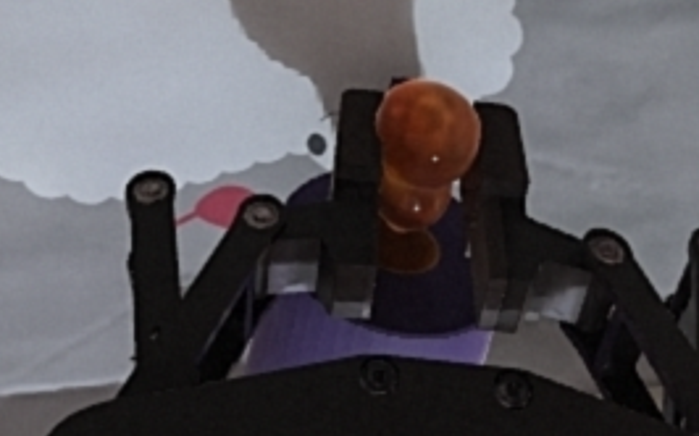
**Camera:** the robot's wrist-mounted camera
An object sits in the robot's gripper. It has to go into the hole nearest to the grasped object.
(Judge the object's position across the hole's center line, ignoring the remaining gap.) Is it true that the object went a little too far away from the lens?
Yes
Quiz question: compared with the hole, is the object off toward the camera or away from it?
Away from it
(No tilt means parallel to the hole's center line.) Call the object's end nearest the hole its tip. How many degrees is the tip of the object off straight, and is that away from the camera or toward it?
20°, away from the camera
